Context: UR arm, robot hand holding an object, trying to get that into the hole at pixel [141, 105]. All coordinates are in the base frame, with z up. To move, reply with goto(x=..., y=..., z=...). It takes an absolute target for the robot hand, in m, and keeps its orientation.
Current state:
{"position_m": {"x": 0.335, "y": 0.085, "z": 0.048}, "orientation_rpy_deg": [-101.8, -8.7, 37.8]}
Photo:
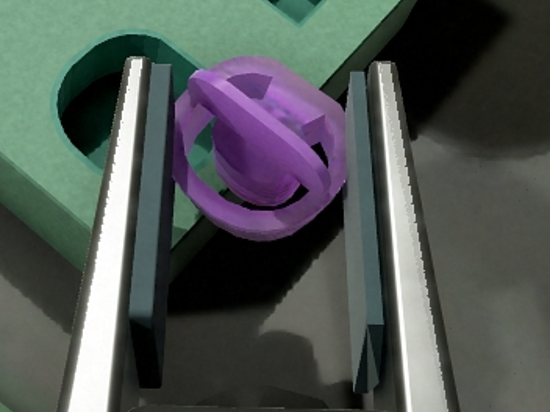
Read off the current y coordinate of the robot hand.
0.085 m
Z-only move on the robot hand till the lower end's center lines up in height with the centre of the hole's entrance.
goto(x=0.335, y=0.085, z=0.036)
